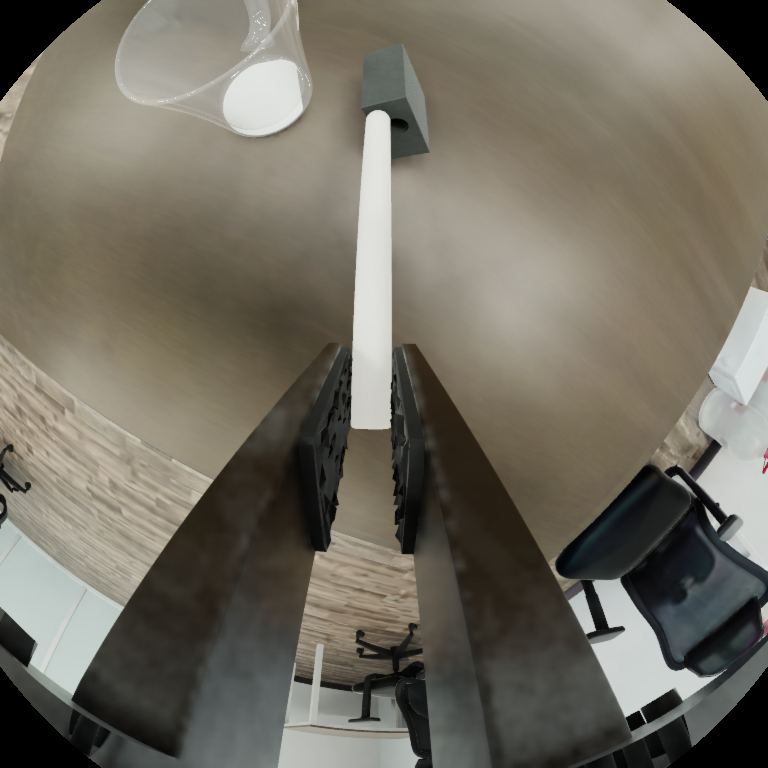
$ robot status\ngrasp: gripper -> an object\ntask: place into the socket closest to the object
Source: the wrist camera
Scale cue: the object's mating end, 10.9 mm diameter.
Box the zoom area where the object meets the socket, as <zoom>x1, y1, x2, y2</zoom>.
<zoom>310, 50, 430, 170</zoom>
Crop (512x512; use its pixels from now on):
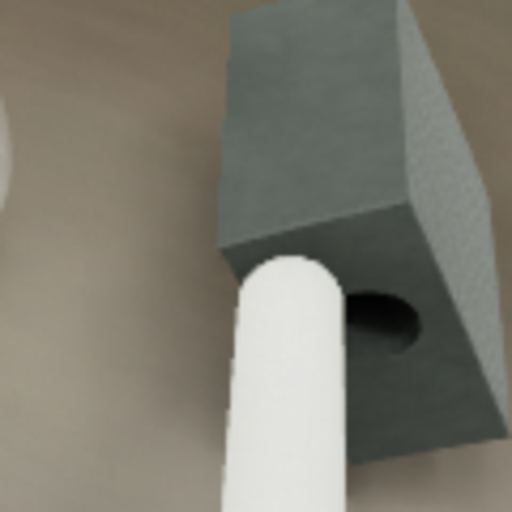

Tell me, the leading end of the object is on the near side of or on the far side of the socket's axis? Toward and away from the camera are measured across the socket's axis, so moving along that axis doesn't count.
Near side

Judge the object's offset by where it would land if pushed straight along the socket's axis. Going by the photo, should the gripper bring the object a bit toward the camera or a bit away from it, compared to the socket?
A bit away from the camera, 8.1 mm.

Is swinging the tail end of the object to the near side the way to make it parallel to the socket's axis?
No

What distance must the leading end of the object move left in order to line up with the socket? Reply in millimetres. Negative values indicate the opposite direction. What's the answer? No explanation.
-8.4

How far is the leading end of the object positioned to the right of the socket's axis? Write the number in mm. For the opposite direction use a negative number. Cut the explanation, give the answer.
-8.4
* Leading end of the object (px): [291, 286]
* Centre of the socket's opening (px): [368, 326]
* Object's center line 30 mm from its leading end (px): [285, 450]
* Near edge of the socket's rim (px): [369, 291]
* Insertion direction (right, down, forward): [0.00, -1.00, 0.01]
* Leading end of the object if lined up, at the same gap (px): [369, 334]
